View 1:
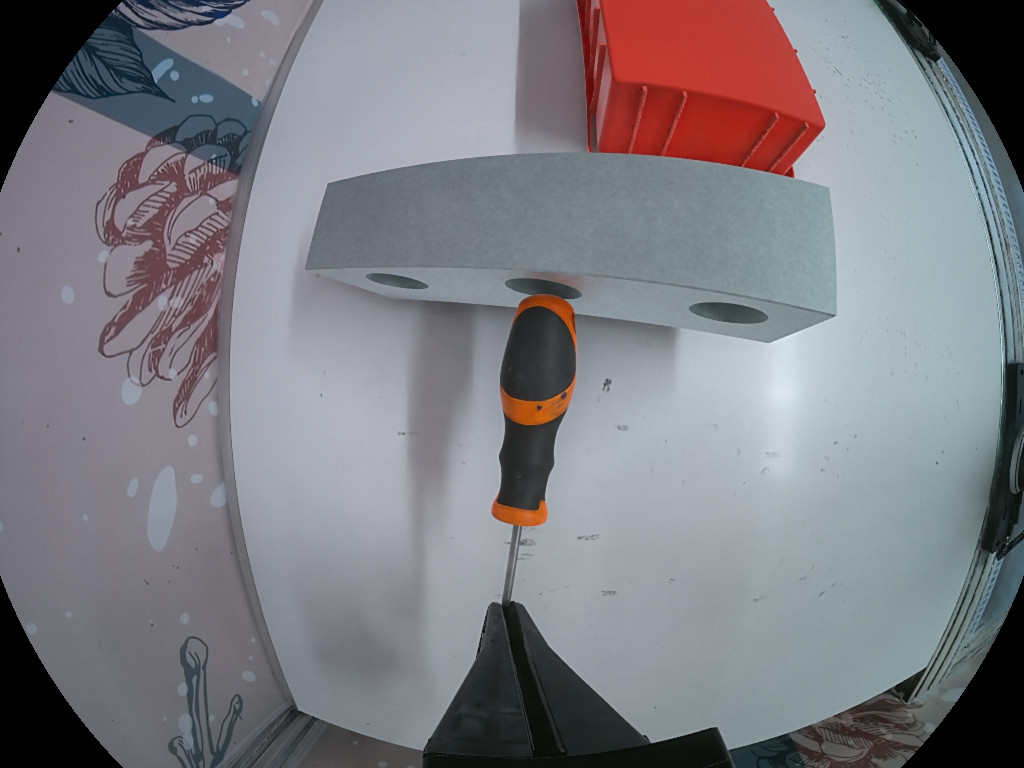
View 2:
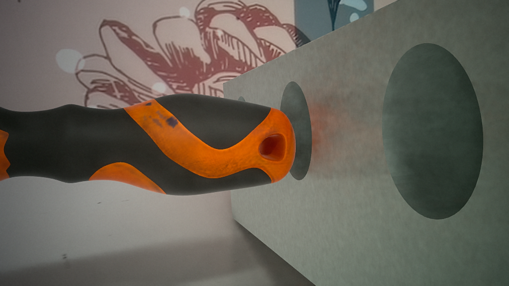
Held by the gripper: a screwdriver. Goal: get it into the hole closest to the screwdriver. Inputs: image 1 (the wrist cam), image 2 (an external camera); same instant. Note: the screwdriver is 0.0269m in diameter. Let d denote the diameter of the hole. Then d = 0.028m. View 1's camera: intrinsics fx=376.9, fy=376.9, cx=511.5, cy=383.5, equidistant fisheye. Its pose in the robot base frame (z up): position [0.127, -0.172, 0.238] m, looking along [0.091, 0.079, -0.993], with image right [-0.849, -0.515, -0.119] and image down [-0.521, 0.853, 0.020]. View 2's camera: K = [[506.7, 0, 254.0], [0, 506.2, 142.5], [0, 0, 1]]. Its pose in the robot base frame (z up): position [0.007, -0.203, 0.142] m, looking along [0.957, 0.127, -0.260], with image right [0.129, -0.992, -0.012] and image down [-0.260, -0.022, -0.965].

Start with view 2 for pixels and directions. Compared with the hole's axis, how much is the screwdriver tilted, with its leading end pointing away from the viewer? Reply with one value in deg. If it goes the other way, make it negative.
3
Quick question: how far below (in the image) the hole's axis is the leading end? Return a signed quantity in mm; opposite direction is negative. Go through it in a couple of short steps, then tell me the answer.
Leading end at (291, 145), hole at (294, 131)
Gap along the axis ≈ 1.6 mm
Pushed straight in, it lands at (296, 145)
Its miss has a component of 14.3 px toward the bottom of the picture
Scale that way ≈ 3.53 px/mm
Offset = 14.3 / 3.53 = 4.1 mm
Answer: 4.1
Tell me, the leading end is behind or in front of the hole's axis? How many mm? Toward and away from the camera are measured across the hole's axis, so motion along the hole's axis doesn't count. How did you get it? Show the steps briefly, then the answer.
View 2: leading end at (291, 145), hole at (294, 131)
View 1: leading end at (548, 296), hole at (543, 289)
Let g be the gap along the axis, d the offset away from view 2's camera, and s the offset downward in view 2
s ≈ 4.0 mm
In view 2 it looks 1.2 mm out along the axis: 0.95 g + 0.32 d = 1.2
In view 1 it looks 2.2 mm across the axis (right is positive): -0.94 d + 0.33 s = 2.2
Solving: g = 1.6 mm, d = -0.9 mm
Answer: 0.9 mm in front
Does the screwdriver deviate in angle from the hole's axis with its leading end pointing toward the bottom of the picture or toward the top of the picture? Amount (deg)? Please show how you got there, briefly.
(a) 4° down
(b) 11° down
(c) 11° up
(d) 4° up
Leading end at (291, 145)
50 mm back along its center line: (105, 146)
If it were straight, that would be at (106, 161)
The difference has a component of 14.9 px toward the top of the picture
At about 3.92 px/mm, that's 14.9 / 3.92 = 3.8 mm
Its tail end leans asin(3.8 / 50) = 4° that way, so its leading end points toward the bottom of the picture
Answer: a
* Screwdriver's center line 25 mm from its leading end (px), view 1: (539, 364)
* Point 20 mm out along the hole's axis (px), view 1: (534, 345)
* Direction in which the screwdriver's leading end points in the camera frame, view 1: [0.14, -0.99, 0.05]
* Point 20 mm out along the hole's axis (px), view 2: (225, 136)
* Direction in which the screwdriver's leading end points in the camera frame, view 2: [0.96, 0.00, 0.29]
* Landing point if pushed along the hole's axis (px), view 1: (548, 292)
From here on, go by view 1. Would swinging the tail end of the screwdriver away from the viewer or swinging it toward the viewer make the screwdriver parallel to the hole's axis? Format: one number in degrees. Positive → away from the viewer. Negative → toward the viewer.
5
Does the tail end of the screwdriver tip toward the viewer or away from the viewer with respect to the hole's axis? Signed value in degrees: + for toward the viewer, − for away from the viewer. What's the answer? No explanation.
5
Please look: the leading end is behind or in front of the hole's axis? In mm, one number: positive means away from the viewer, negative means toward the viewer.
3.5
